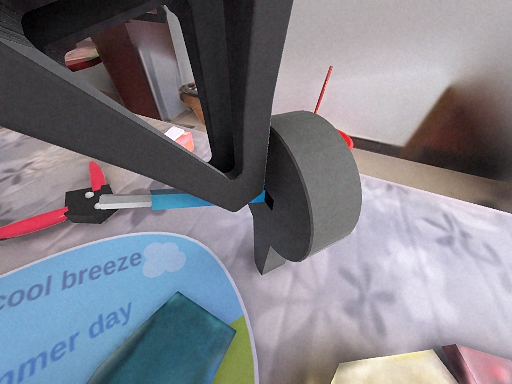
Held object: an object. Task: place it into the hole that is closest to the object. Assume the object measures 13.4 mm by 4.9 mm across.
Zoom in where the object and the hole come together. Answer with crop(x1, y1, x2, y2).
crop(130, 100, 330, 300)
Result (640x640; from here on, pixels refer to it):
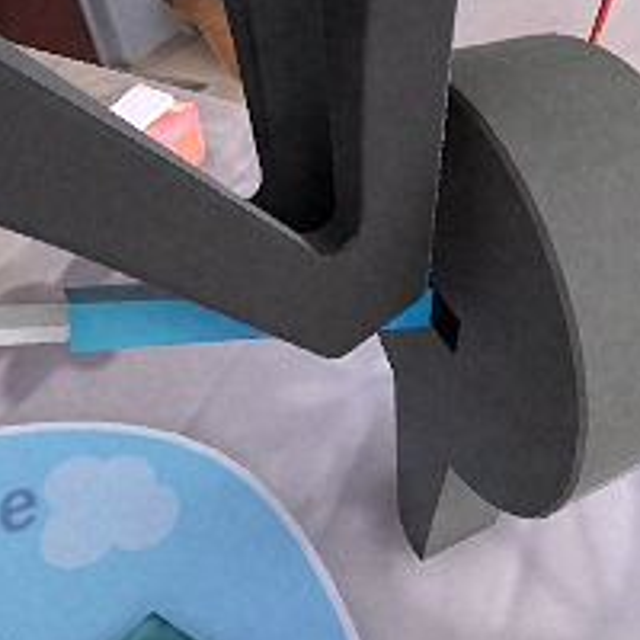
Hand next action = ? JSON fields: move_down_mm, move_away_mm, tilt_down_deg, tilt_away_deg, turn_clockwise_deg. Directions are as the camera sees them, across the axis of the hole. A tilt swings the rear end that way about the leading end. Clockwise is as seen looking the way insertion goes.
{"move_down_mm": 1.9, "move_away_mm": 0.6, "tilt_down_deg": 13, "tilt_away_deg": 12, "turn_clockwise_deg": 27}
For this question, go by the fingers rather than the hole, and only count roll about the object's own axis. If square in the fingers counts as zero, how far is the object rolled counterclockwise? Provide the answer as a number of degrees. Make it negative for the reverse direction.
12
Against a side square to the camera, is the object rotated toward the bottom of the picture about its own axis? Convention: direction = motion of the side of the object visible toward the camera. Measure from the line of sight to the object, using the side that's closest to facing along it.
yes
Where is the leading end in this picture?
[404, 294]
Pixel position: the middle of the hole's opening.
[428, 300]
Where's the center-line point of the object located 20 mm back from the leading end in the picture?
[258, 304]
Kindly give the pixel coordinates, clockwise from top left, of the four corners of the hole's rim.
[403, 245], [460, 321], [455, 358], [402, 282]
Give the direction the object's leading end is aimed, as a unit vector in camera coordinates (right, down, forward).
[0.86, -0.06, 0.50]
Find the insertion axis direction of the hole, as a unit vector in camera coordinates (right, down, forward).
[0.89, -0.30, 0.33]
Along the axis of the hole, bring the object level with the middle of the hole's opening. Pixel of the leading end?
[425, 287]
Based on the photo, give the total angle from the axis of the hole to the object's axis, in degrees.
17
